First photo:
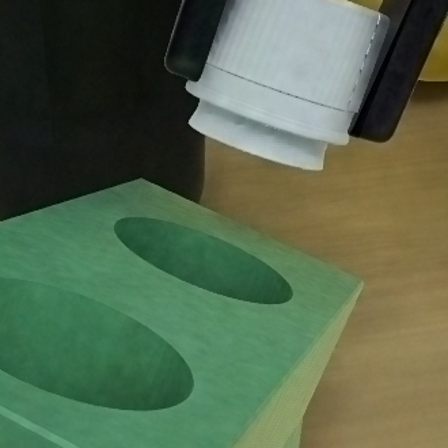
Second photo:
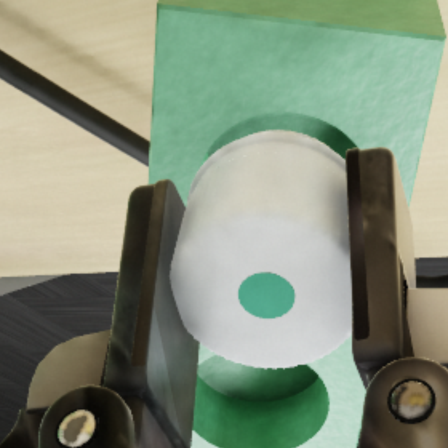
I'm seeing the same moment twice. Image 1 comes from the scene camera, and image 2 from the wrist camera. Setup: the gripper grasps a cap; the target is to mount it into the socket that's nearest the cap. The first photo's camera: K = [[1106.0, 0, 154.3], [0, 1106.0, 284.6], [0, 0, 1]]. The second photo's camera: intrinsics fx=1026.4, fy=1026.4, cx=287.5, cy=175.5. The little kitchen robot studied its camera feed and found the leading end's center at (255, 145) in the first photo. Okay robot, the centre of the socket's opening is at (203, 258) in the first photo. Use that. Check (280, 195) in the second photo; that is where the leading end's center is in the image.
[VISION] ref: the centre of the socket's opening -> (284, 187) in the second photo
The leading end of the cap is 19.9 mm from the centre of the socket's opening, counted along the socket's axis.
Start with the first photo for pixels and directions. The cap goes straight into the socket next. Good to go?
Not yet. Swing the cap's rear end 3° right and 3° to the near side, pivoting on its leading end. Move the cap 12 mm to the near side. Then slide it straight in.
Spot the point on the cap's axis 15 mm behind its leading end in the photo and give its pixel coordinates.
(283, 65)
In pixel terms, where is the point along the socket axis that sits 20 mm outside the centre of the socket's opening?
(246, 153)
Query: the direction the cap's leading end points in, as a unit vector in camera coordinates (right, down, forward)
[-0.31, 0.91, 0.27]
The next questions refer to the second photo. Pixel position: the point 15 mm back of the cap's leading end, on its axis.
(273, 243)
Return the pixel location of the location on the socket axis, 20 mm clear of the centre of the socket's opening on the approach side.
(281, 249)
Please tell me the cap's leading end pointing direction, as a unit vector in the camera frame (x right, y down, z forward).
[0.07, -0.51, 0.86]
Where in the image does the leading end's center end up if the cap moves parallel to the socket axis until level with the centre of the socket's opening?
(283, 136)
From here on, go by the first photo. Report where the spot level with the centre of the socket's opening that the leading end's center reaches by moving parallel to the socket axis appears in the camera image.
(214, 244)
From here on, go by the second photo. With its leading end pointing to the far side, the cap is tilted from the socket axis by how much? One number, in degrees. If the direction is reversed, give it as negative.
+2
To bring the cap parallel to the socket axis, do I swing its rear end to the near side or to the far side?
far side
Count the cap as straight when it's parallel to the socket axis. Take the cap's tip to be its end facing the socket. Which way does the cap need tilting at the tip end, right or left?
Left
